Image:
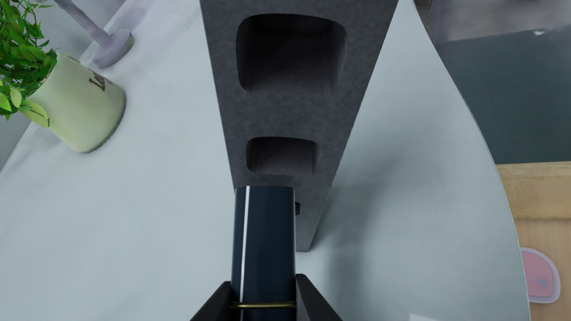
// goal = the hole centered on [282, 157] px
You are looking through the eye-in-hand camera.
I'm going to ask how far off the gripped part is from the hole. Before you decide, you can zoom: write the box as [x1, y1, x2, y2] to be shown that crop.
[110, 21, 410, 321]
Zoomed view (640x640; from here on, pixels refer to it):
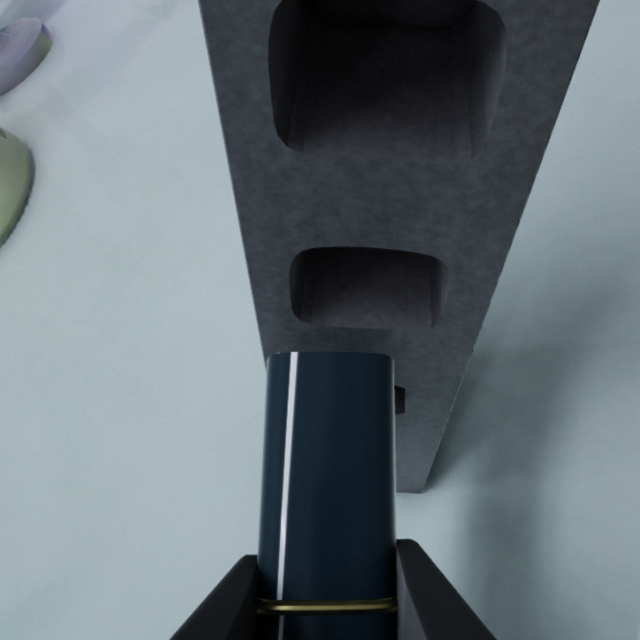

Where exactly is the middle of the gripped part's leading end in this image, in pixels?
(331, 363)

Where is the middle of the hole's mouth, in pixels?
(368, 291)

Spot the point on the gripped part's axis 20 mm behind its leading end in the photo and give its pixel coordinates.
(328, 485)

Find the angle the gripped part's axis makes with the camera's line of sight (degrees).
77°

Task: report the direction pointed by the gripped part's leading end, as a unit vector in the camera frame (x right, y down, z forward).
[0.00, -0.95, 0.33]

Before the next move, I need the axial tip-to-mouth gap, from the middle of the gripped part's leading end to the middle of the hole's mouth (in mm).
6.1 mm

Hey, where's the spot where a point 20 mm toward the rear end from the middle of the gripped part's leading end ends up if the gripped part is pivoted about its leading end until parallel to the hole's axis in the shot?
(321, 478)

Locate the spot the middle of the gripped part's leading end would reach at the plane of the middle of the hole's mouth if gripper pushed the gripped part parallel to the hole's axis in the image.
(333, 331)

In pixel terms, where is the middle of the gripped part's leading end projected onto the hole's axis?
(366, 324)

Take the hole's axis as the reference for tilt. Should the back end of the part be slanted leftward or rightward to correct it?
It should be slanted leftward.

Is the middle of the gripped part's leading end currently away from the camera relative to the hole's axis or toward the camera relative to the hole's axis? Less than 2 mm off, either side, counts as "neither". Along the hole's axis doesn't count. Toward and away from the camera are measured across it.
away

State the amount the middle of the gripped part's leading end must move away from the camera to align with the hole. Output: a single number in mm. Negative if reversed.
-13.3

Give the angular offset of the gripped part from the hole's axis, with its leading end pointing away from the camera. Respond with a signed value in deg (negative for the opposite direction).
-14

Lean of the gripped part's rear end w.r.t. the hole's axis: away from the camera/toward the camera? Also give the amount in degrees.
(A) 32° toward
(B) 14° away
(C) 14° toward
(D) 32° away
B
